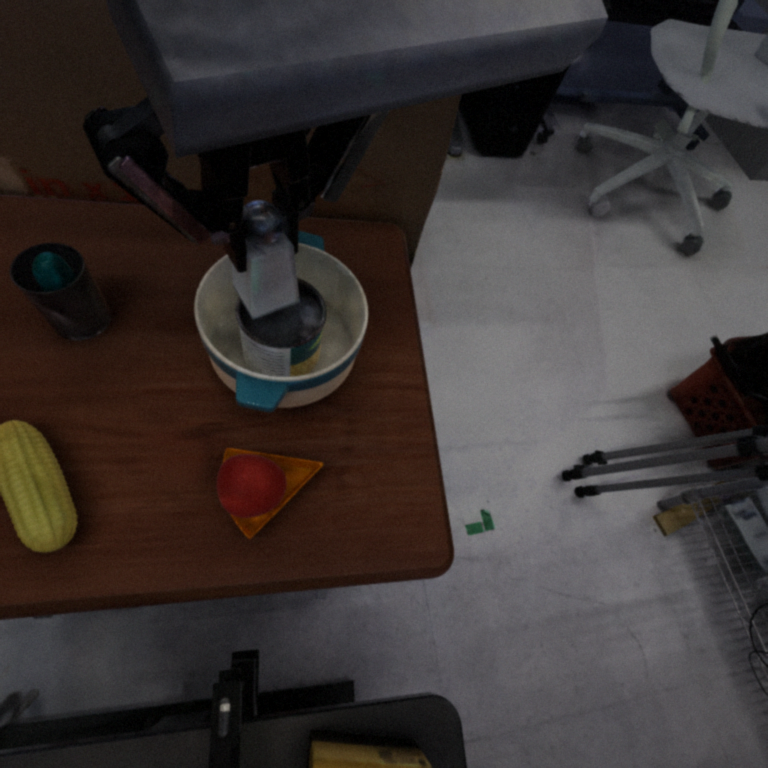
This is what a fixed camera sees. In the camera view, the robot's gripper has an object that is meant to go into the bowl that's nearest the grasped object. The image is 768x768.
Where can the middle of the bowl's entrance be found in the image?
(284, 304)

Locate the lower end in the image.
(266, 294)

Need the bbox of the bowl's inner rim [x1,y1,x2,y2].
[198, 243, 364, 376]

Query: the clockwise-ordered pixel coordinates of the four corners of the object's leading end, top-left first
(232, 286), (279, 270), (300, 302), (252, 320)

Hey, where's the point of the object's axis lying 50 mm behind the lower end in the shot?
(262, 244)

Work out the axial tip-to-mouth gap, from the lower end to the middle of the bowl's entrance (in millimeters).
7 mm

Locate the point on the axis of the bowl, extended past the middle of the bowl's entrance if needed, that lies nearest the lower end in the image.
(284, 298)

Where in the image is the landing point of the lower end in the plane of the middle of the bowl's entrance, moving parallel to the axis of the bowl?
(266, 300)

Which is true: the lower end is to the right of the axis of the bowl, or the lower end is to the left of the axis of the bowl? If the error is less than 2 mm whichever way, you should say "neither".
Left

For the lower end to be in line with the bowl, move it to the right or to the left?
Right

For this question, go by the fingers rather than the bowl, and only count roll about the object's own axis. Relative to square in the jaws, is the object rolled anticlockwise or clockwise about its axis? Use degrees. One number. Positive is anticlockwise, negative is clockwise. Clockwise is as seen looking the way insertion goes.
0

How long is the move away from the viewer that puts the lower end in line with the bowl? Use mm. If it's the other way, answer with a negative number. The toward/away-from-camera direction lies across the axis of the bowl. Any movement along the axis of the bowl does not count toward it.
-4

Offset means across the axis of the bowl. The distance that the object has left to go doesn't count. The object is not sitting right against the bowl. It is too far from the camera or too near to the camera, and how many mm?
Too far from the camera, by 4 mm.

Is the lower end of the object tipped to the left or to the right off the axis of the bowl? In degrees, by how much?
Right, 1°

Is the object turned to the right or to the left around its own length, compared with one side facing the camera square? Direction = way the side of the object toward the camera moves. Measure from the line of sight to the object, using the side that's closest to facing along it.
Right
